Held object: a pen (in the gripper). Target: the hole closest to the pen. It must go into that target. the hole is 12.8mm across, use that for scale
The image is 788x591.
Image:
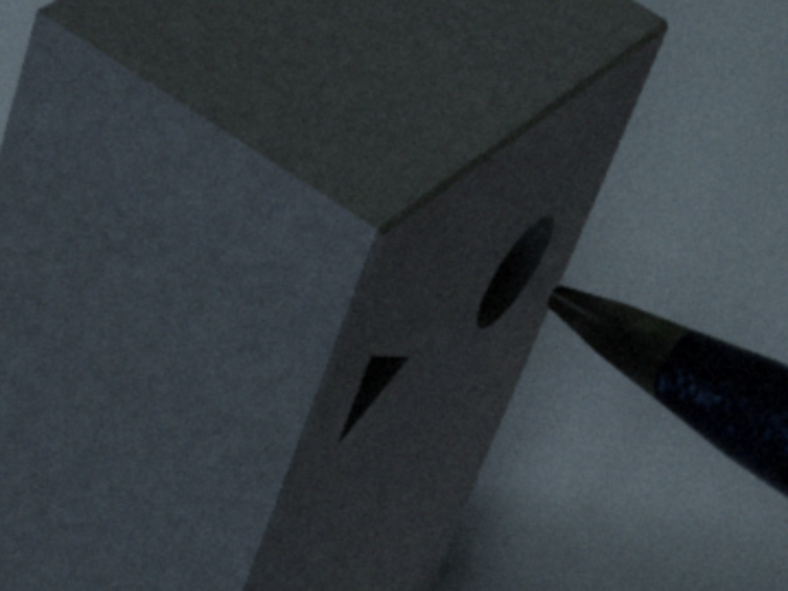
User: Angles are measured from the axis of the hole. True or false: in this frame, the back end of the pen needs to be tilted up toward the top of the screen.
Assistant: False
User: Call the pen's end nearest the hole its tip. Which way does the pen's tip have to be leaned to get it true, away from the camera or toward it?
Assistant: Toward
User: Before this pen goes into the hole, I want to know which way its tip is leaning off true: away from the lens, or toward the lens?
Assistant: Away from the lens
